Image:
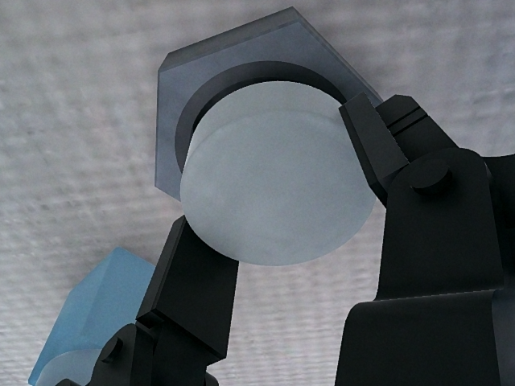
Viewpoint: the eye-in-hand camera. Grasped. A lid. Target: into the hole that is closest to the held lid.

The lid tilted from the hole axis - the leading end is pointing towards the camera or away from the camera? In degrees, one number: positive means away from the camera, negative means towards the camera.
-0.8
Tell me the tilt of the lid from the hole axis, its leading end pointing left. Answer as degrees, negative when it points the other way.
-0.1
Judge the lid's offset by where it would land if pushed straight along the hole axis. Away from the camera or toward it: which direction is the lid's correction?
Away from the camera.
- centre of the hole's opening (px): (266, 153)
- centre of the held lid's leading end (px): (275, 163)
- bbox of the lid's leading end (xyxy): [189, 79, 360, 225]
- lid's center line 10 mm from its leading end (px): (277, 183)
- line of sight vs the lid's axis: 33.5°
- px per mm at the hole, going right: 2.9
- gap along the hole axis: 18 mm
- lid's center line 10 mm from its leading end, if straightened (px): (277, 183)
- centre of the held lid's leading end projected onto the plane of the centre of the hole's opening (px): (271, 134)
